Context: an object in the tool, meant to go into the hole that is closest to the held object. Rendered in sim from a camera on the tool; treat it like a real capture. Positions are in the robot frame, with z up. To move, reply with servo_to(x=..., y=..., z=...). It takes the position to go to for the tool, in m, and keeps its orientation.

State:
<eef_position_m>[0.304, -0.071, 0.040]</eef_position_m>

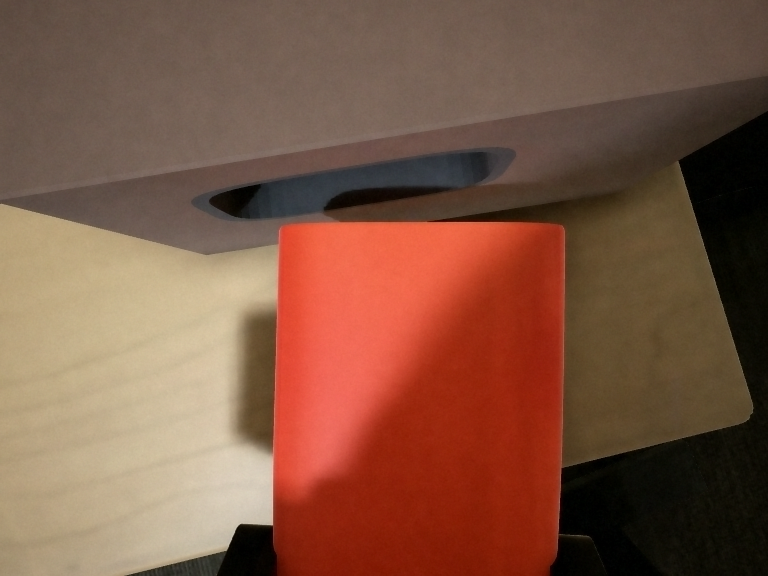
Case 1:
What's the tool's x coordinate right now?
0.304
